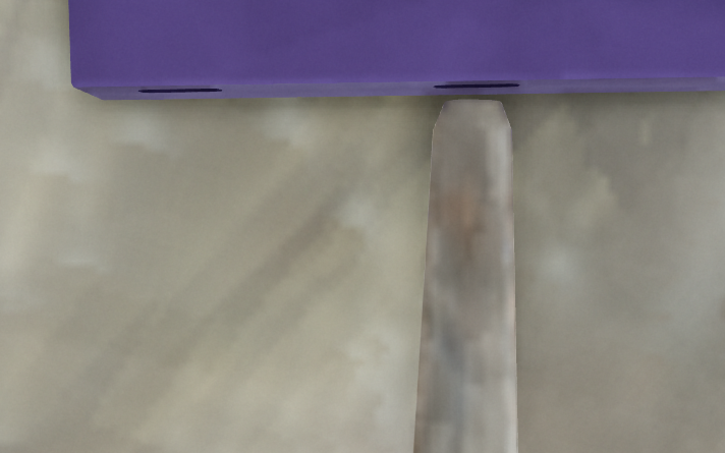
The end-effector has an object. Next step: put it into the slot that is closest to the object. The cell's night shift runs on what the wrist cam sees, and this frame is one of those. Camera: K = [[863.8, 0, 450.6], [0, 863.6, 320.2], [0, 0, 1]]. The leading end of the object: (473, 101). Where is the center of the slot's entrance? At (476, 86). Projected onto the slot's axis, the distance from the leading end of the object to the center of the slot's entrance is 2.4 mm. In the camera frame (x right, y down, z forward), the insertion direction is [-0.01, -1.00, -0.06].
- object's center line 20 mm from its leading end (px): (469, 241)
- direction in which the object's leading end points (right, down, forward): [0.02, -0.99, 0.13]
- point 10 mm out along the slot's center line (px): (476, 157)
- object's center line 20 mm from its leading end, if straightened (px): (473, 245)
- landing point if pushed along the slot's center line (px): (472, 83)
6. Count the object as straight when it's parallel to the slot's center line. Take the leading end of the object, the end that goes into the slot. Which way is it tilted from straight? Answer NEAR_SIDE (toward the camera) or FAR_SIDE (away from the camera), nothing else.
FAR_SIDE
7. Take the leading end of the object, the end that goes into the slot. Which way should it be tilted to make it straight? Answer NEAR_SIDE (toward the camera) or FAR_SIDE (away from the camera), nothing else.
NEAR_SIDE
